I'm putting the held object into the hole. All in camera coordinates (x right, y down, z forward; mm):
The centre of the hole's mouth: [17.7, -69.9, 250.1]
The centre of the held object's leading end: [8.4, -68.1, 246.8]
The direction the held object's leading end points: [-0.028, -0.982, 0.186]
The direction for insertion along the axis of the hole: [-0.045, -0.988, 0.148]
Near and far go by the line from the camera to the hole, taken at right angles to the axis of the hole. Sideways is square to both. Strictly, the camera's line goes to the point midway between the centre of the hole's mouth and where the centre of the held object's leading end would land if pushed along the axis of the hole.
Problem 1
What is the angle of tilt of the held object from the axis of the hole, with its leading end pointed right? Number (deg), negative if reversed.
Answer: 0.8
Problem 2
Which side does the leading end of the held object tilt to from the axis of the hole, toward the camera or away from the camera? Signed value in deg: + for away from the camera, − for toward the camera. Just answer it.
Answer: 2.3
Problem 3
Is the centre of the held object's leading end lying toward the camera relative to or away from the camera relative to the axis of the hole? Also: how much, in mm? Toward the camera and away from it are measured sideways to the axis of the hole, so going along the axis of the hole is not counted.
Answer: 3.7 mm toward
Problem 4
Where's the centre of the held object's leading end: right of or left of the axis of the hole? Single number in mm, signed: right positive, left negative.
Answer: -9.2
